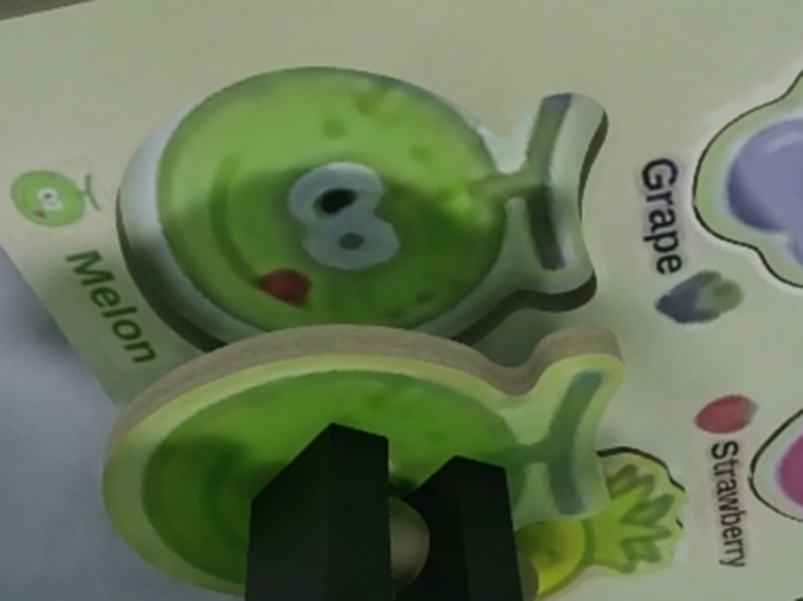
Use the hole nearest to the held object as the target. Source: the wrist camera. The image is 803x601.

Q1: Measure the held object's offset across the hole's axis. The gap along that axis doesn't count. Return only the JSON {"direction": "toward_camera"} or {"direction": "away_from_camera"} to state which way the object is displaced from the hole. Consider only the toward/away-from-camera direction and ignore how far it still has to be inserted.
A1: {"direction": "away_from_camera"}
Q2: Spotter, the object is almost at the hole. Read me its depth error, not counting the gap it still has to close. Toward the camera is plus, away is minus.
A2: -12 mm
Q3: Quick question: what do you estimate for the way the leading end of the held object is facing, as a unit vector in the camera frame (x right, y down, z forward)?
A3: [-0.17, -0.73, 0.66]
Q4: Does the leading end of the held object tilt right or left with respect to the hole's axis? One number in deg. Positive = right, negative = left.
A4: -4
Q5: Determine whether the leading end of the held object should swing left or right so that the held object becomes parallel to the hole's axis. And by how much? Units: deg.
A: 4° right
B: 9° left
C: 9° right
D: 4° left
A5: A
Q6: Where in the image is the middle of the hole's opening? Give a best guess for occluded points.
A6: (382, 235)
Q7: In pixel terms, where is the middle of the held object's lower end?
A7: (384, 451)
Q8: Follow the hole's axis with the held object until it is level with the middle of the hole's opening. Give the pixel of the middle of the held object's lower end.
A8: (382, 302)
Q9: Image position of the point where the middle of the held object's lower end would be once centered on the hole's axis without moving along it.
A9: (384, 385)
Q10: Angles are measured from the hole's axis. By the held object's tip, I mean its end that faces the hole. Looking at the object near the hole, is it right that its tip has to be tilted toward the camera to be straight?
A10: No
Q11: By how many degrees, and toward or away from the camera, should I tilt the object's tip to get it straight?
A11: 4 degrees, away from the camera.
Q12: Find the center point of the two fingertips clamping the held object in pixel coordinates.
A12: (380, 477)
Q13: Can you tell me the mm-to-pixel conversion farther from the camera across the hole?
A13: 5.7
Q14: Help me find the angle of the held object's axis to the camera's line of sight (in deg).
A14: 58°
